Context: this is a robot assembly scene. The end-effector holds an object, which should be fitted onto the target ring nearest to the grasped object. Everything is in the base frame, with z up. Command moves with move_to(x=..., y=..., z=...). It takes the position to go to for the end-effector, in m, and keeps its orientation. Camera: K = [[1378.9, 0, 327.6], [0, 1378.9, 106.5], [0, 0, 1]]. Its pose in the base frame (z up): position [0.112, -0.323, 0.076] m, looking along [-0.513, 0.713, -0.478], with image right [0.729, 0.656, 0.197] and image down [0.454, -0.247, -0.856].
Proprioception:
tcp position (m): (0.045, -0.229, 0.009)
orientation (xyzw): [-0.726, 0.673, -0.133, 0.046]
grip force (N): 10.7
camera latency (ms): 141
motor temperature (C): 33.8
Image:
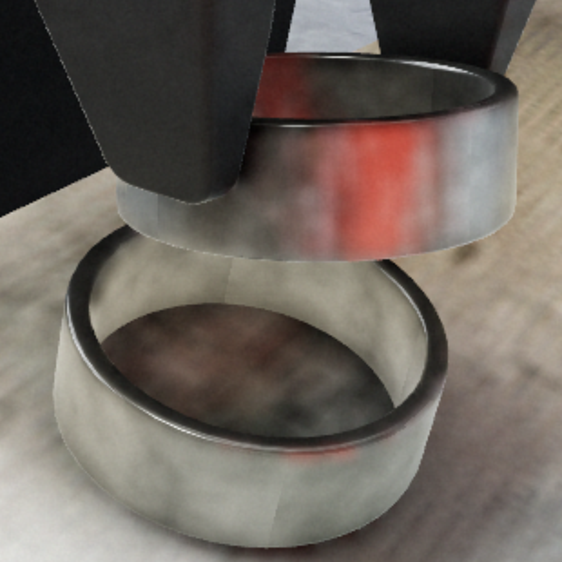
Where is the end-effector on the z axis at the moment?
0.009 m
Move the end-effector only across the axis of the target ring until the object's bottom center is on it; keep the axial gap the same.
move_to(x=0.045, y=-0.234, z=0.009)
